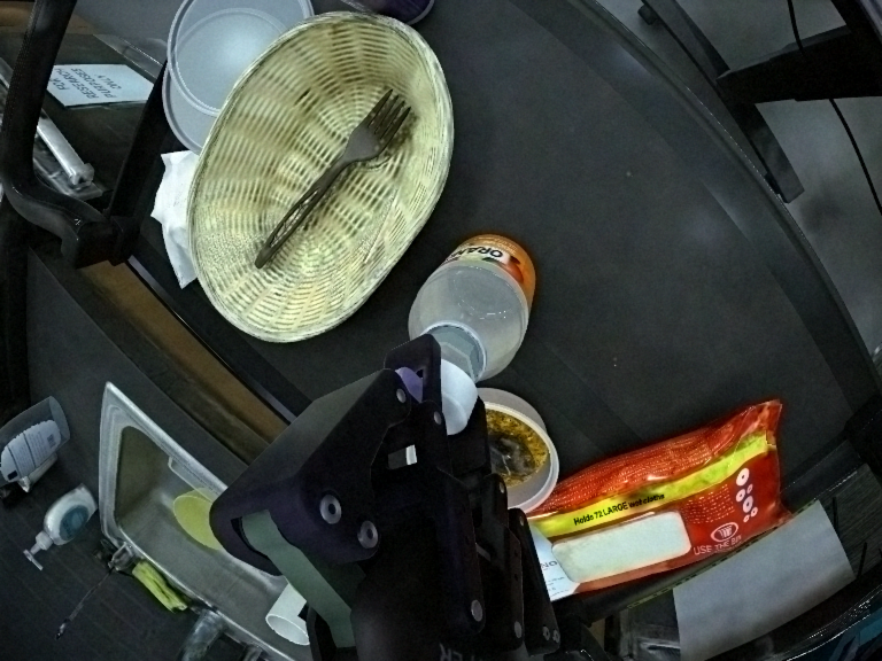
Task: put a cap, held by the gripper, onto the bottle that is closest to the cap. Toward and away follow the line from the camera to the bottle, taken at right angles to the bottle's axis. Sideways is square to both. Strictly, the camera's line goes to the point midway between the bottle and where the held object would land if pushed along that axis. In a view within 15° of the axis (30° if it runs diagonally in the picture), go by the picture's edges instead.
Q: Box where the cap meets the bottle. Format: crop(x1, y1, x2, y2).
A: crop(350, 300, 500, 450)
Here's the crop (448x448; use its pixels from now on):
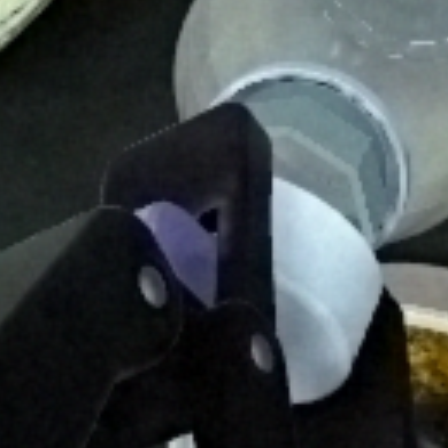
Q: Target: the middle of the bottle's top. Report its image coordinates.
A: (274,217)
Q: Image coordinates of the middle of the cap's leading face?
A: (260,251)
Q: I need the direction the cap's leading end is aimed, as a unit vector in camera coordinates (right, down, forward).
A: [0.35, -0.68, 0.65]
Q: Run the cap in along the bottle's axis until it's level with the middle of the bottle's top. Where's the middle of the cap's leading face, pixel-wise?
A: (276,219)
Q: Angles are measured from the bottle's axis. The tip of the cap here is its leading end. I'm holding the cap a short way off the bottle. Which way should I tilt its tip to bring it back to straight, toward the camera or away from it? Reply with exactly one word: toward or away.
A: away
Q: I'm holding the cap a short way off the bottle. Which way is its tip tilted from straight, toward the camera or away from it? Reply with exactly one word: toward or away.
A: toward
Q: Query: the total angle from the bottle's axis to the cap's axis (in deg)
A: 22 degrees
